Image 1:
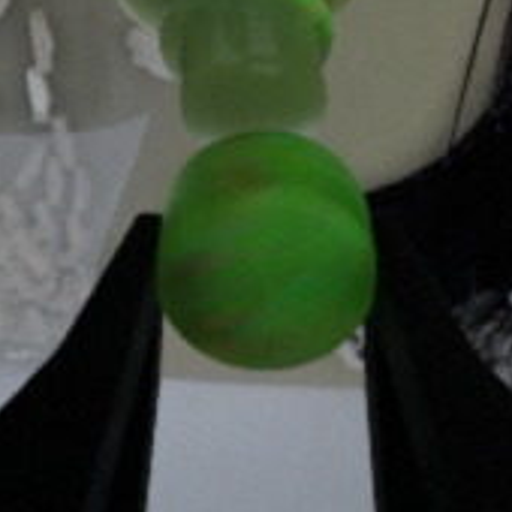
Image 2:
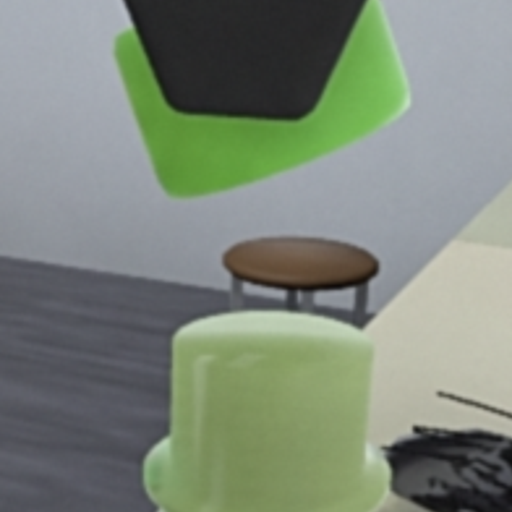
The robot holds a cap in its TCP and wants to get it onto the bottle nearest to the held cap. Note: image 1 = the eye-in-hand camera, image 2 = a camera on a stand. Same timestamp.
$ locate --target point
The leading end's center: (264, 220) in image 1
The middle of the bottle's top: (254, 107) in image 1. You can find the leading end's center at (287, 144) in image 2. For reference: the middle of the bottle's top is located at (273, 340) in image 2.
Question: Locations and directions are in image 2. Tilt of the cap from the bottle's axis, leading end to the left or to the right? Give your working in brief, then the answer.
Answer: Leading end at (287, 144)
10 mm back along its center line: (256, 62)
If it were straight, that would be at (292, 57)
The difference has a component of 36.0 px to the left
At about 8.95 px/mm, that's 36.0 / 8.95 = 4.0 mm
Its tail end leans asin(4.0 / 10) = 24° that way, so its leading end points to the right
Final answer: Right
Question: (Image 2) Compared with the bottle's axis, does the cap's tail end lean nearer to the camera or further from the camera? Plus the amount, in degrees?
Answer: Nearer, 1°
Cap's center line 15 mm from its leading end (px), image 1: (266, 270)
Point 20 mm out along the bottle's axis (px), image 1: (264, 199)
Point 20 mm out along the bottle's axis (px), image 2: (281, 175)
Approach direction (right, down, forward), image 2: [-0.09, 0.94, 0.32]
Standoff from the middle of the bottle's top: 23.7 mm
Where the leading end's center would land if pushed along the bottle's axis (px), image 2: (277, 341)
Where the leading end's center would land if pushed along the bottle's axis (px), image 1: (253, 109)
